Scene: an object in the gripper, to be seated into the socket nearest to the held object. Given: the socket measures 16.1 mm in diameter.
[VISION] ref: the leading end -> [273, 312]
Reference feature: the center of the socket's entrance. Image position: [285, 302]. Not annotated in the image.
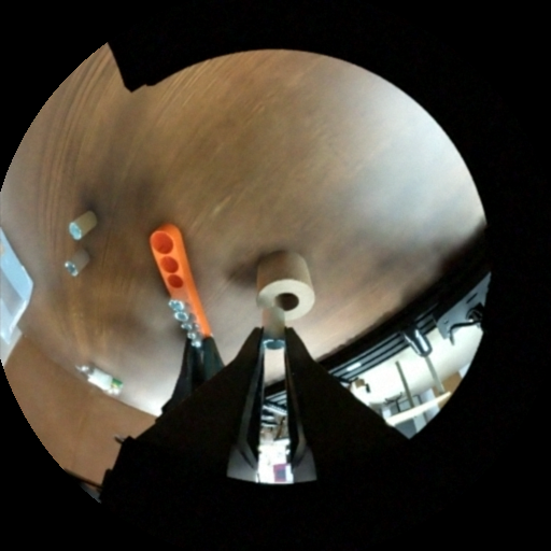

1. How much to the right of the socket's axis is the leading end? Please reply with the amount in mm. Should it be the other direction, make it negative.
-8
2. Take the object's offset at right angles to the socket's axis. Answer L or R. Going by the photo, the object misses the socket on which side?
L
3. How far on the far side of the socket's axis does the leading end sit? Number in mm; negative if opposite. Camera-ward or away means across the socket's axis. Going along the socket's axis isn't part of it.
-1
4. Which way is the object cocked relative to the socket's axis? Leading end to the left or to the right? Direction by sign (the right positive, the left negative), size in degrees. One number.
0.6
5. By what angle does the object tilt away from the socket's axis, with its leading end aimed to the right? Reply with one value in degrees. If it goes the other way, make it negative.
0.6
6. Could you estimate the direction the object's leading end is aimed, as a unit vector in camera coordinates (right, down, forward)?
[-0.03, -0.69, 0.72]
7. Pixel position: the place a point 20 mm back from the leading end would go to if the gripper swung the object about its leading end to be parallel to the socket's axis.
[274, 342]
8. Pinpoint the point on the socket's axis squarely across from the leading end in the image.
[286, 312]
